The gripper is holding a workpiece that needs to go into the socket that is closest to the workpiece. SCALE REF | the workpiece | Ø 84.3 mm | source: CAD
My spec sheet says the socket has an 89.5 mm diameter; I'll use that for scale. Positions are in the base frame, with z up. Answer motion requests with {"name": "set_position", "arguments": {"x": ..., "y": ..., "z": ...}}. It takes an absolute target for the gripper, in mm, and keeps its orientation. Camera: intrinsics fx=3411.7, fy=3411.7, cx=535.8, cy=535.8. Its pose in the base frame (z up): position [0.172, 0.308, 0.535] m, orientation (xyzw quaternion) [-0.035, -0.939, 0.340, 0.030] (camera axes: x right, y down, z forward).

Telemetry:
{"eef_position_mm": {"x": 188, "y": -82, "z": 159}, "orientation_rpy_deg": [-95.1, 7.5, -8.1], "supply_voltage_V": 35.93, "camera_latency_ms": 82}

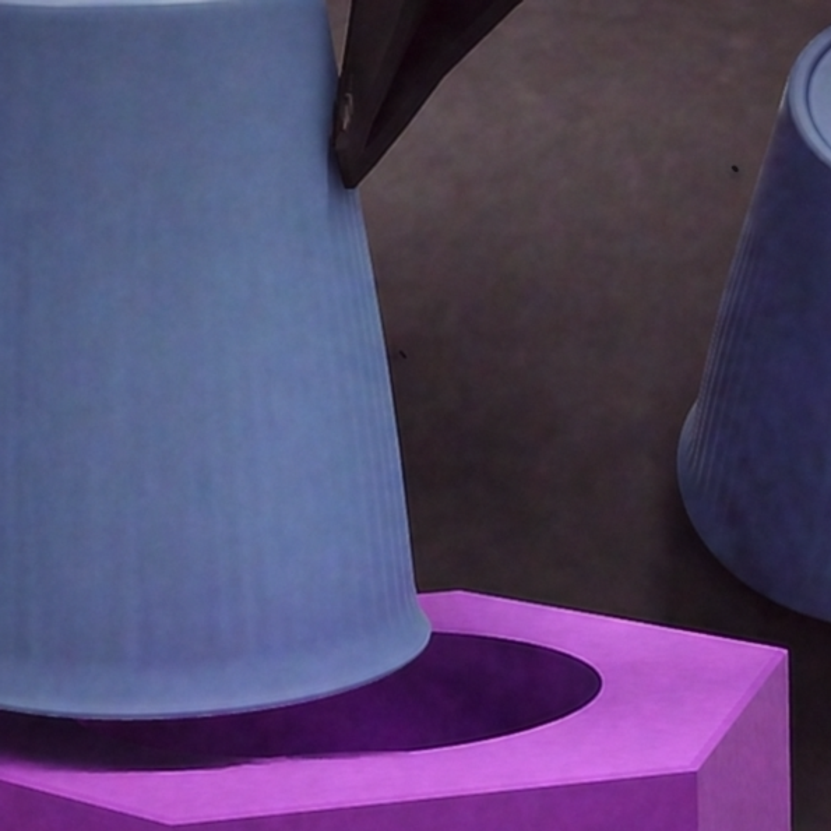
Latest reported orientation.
[-95.1, 7.5, -8.1]
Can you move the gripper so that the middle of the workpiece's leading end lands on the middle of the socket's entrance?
{"name": "set_position", "arguments": {"x": 162, "y": -81, "z": 147}}
